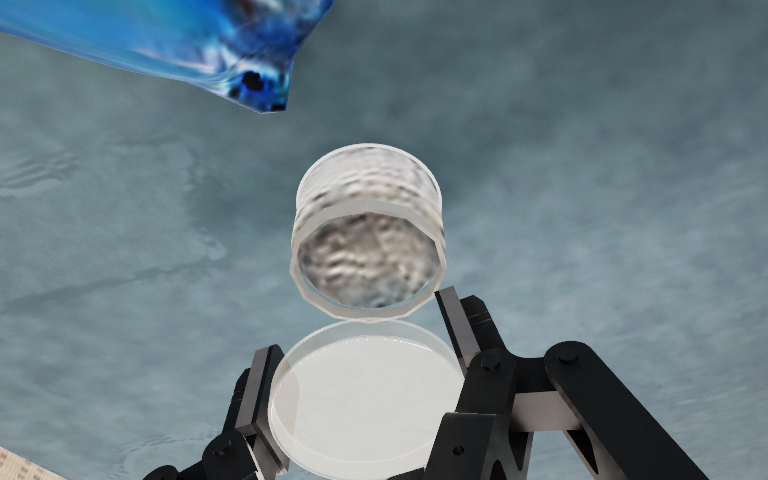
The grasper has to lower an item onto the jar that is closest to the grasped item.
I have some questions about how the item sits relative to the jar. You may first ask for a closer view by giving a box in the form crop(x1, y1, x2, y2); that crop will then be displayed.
crop(130, 80, 530, 480)
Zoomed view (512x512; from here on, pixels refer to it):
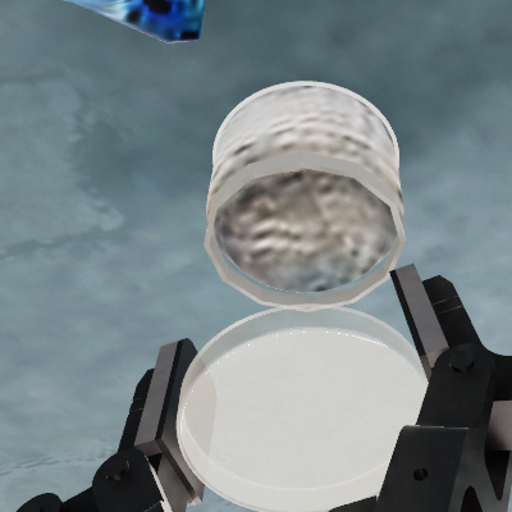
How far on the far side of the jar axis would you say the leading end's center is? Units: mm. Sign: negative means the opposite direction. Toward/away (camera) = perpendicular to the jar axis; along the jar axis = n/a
17
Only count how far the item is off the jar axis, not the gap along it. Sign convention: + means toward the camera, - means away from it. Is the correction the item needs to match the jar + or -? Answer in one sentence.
The correction is +.
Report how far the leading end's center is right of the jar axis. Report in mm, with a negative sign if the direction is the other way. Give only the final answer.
1
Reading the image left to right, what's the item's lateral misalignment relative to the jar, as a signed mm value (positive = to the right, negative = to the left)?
+1 mm
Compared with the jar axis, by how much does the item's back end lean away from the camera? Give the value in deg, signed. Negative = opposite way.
-11
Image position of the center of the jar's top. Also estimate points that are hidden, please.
(304, 244)
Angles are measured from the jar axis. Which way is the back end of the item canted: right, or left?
It's canted right.
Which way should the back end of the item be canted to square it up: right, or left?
It should be canted left.
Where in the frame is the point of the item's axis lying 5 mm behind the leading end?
(307, 420)
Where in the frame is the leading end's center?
(305, 405)
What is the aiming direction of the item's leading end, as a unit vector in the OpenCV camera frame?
[-0.08, -0.48, 0.88]
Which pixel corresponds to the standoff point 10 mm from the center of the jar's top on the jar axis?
(304, 271)
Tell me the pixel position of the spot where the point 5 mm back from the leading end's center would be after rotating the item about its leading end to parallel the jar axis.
(305, 423)
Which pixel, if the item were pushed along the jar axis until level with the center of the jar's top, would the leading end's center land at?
(307, 290)
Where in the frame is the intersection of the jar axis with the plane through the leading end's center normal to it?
(302, 358)
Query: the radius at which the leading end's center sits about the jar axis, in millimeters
17
